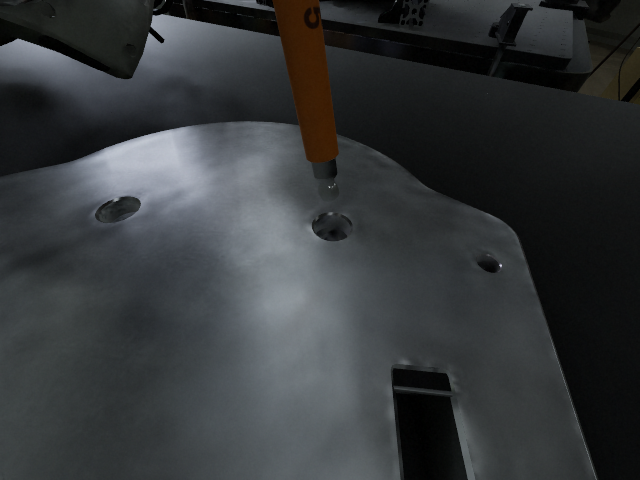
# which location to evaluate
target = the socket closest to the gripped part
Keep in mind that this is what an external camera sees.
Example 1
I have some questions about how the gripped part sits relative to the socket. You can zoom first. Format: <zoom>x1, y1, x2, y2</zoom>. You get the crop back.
<zoom>190, 50, 450, 310</zoom>
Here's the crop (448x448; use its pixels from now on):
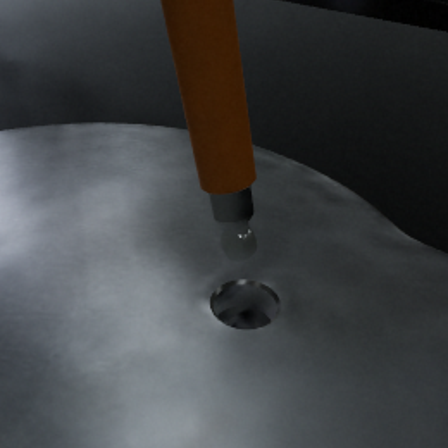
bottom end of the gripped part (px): (240, 255)
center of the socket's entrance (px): (245, 303)
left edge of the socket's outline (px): (213, 301)
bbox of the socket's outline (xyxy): [213, 281, 277, 327]
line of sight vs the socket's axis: 45°
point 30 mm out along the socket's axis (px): (259, 146)
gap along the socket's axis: 16 mm
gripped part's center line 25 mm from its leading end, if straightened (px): (253, 75)
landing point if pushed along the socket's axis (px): (235, 325)
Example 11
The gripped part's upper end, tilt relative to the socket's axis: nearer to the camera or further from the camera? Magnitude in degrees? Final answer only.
further, 8°
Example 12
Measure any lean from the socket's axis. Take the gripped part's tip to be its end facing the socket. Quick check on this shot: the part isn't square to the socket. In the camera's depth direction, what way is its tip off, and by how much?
Toward the camera, 8°
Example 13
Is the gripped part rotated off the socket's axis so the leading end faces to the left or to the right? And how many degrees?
right, 12°
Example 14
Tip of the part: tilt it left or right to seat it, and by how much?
Left by 12°
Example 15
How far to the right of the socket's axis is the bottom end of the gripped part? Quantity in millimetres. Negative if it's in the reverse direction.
-1
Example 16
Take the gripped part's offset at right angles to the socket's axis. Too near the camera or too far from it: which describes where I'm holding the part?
Too near the camera.
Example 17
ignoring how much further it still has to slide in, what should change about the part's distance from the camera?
make it farther
